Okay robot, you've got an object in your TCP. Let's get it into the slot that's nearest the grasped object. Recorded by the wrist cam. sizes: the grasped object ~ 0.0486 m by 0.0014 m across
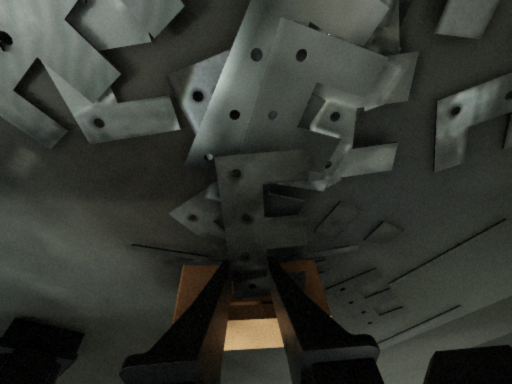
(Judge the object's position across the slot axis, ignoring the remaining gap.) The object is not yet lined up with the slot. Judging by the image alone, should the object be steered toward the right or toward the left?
Toward the left

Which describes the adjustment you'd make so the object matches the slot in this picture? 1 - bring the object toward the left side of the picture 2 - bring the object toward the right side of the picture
1

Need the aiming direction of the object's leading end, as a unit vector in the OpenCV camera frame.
[0.07, 0.89, 0.45]

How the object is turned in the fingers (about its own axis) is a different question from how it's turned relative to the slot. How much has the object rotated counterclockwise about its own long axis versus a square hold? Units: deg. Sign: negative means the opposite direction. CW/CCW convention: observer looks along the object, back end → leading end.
1

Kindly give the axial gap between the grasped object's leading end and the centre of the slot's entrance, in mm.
6 mm

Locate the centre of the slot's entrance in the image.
(265, 302)

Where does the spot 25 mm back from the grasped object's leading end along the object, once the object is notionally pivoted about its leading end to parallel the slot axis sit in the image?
(273, 272)

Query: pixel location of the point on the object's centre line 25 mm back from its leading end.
(268, 267)

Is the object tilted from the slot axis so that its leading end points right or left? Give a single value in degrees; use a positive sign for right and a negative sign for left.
7

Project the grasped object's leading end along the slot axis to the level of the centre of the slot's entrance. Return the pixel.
(269, 299)

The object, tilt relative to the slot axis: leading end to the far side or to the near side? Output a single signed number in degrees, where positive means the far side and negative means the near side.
-9

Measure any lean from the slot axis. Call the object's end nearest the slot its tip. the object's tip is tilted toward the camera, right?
yes

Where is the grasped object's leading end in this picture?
(270, 294)

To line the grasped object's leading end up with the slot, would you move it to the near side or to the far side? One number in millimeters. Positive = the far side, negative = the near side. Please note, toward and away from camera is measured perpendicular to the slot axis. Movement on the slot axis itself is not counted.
-3

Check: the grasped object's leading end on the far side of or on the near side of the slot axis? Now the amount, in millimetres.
far side, 3 mm
